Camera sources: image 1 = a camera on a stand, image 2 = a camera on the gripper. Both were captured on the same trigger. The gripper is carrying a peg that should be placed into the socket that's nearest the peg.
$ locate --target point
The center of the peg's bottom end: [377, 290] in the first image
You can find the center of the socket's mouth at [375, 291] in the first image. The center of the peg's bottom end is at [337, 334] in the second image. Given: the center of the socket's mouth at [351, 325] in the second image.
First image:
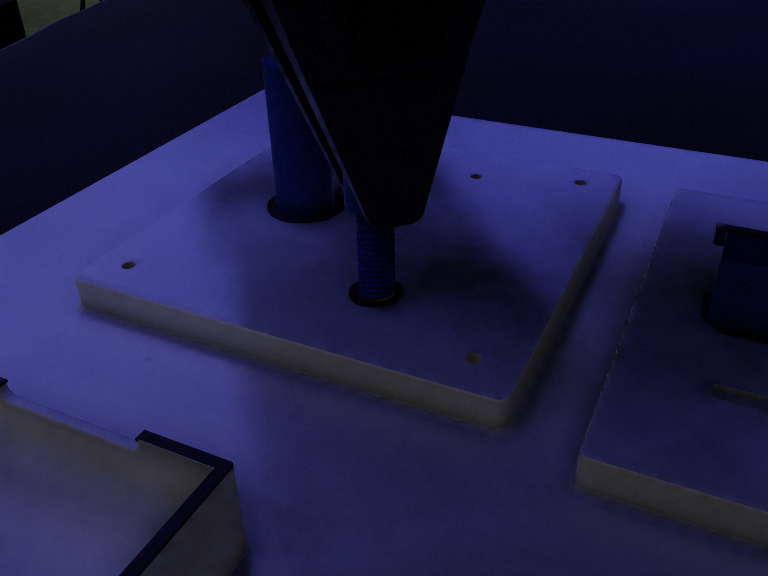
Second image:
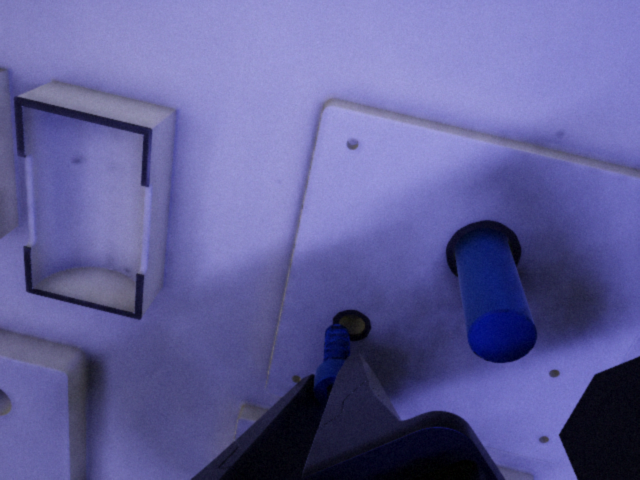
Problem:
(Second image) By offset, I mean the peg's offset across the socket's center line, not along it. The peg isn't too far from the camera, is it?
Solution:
Yes, it is.
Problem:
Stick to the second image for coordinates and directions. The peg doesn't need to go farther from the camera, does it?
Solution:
No, it doesn't.
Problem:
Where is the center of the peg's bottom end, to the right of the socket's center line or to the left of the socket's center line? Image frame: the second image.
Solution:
left
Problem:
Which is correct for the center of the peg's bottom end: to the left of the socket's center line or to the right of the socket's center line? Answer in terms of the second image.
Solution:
left
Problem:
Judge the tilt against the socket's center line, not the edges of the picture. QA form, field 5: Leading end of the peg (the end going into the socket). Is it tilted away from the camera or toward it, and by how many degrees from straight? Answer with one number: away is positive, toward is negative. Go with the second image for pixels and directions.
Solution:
2°
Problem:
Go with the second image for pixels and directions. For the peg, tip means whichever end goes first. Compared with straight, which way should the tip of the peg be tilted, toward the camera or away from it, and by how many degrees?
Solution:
Toward the camera, 2°
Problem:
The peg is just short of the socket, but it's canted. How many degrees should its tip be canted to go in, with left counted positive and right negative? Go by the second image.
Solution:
-5°
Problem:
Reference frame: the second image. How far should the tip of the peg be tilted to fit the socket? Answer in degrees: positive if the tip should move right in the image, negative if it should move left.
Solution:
+5°
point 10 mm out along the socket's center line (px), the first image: [374, 254]
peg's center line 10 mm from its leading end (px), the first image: [376, 249]
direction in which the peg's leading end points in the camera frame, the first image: [0.02, 0.88, 0.47]
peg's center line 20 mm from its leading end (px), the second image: [336, 374]
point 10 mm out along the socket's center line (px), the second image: [349, 344]
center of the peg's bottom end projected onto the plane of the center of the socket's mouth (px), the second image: [338, 328]
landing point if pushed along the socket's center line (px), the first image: [377, 303]
